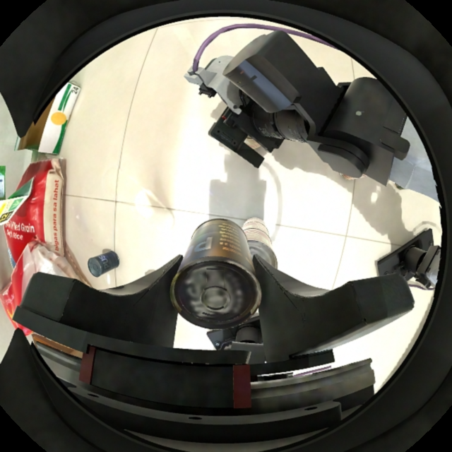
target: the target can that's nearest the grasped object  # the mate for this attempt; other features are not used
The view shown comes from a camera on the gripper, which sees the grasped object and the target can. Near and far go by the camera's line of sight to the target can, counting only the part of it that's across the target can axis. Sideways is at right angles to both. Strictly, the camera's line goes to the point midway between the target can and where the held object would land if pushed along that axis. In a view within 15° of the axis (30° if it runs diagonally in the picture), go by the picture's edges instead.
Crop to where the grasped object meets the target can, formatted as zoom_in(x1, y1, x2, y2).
zoom_in(110, 150, 310, 350)
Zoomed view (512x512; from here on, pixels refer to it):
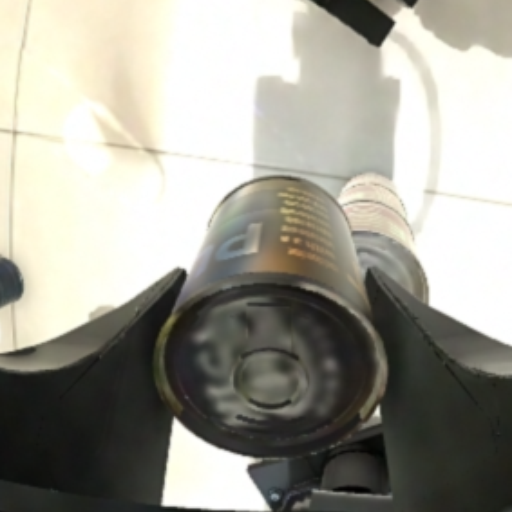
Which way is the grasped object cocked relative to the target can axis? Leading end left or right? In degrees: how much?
Left, 12°
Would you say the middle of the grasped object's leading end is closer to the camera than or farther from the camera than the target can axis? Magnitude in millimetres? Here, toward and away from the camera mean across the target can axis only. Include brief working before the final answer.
Leading end at (279, 245), target can at (359, 298)
Gap along the axis ≈ 8.3 mm
Pushed straight on, it lands at (283, 240)
Its miss has a component of 26.3 px closer to the camera
Scale that way ≈ 2.5 px/mm
Offset = 26.3 / 2.5 = 10.5 mm
Answer: Closer, 10.5 mm
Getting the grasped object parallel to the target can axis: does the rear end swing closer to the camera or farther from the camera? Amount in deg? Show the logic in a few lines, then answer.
Leading end at (279, 245)
50 mm back along its center line: (274, 317)
If it were straight, that would be at (243, 287)
The difference has a component of 17.8 px farther from the camera
At about 3.34 px/mm, that's 17.8 / 3.34 = 5.3 mm
Its rear end leans asin(5.3 / 50) = 6° that way, so its leading end points closer to the camera
Answer: Closer, 6°
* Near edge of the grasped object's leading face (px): (305, 178)
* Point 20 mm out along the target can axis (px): (357, 317)
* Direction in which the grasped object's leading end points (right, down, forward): [-0.01, -0.31, 0.95]
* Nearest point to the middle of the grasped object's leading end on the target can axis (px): (358, 306)
